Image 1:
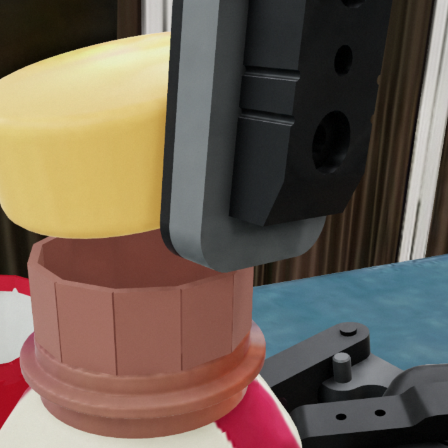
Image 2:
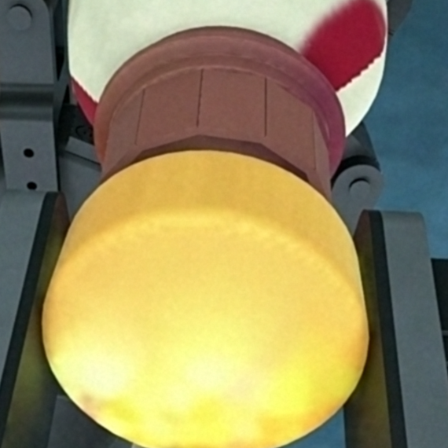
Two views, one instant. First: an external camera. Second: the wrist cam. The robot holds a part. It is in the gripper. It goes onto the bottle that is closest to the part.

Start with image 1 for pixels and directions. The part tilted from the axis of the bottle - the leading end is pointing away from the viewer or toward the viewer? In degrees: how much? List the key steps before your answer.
Leading end at (136, 183)
10 mm back along its center line: (121, 114)
If it were straight, that would be at (134, 111)
The difference has a component of 1.4 px toward the viewer
At about 1.14 px/mm, that's 1.4 / 1.14 = 1.2 mm
Its tail end leans asin(1.2 / 10) = 7° that way, so its leading end points away from the viewer
Answer: Away, 7°
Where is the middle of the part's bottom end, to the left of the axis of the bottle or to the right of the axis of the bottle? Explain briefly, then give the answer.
Leading end at (136, 183), bottle at (142, 247)
Gap along the axis ≈ 9.7 mm
Pushed straight on, it lands at (137, 247)
Its miss has a component of 4.1 px to the left
Scale that way ≈ 6.75 px/mm
Offset = 4.1 / 6.75 = 0.6 mm
Answer: Left
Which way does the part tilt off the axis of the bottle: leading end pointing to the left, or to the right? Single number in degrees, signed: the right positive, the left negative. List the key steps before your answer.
Leading end at (136, 183)
10 mm back along its center line: (121, 114)
If it were straight, that would be at (134, 111)
The difference has a component of 13.1 px to the left
At about 7.4 px/mm, that's 13.1 / 7.4 = 1.8 mm
Its tail end leans asin(1.8 / 10) = 10° that way, so its leading end points to the right
Answer: 10
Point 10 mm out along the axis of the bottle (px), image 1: (140, 181)
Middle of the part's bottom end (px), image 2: (211, 271)
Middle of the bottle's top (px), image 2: (211, 221)
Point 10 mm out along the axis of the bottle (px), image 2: (207, 274)
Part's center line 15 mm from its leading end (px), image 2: (206, 348)
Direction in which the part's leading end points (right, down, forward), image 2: [0.08, -0.62, 0.78]
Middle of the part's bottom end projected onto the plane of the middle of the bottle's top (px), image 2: (215, 219)
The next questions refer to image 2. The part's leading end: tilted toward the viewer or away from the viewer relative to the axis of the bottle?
Away
